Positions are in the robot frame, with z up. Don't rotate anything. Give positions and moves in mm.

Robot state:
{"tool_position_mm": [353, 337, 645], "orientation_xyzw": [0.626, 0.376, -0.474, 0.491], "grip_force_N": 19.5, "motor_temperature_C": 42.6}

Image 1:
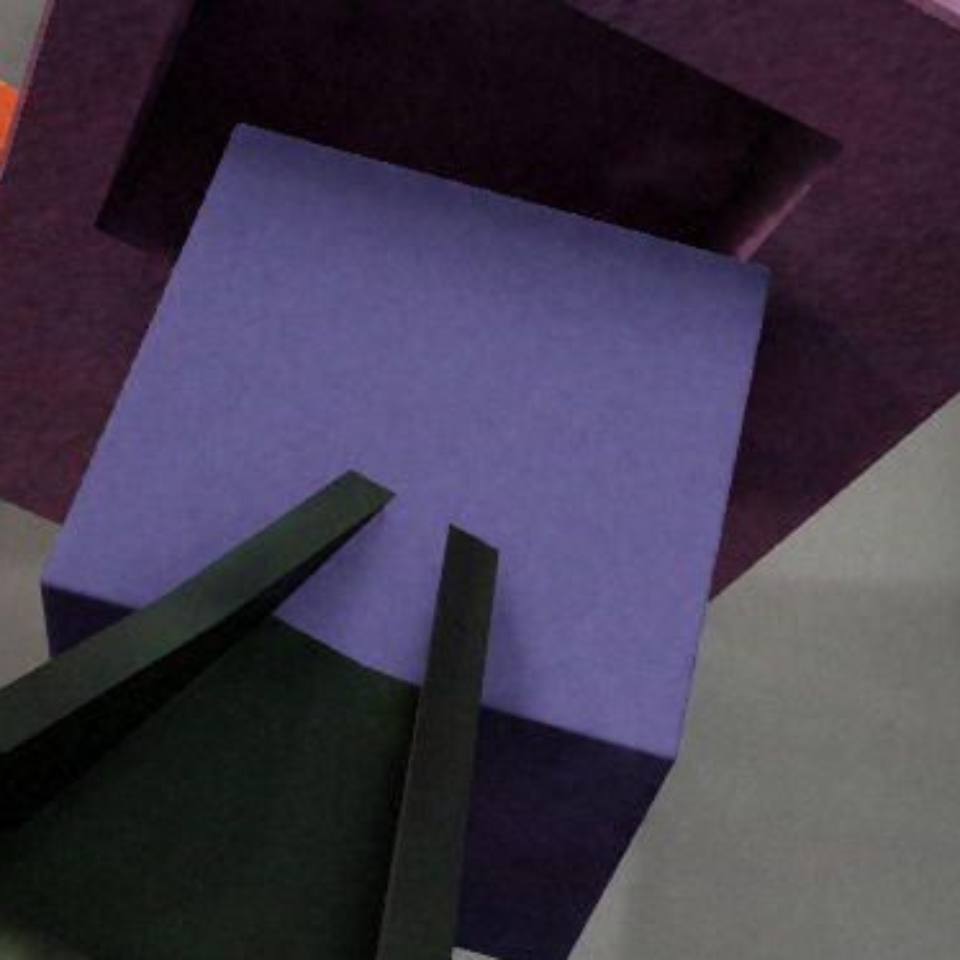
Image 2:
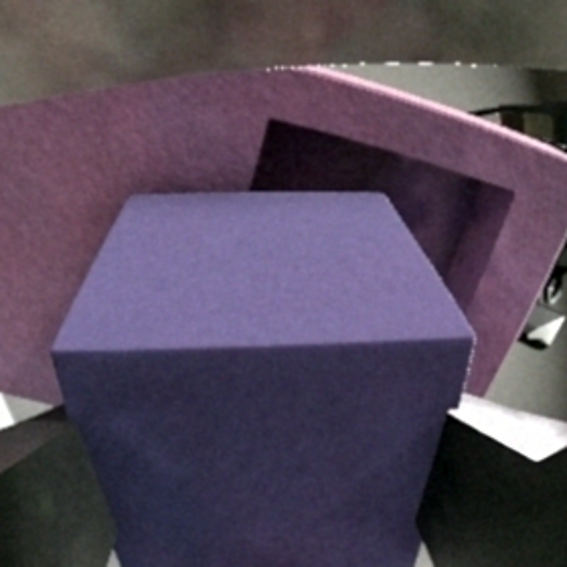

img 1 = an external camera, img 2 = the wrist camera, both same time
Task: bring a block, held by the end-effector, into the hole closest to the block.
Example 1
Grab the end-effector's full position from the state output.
[353, 337, 645]
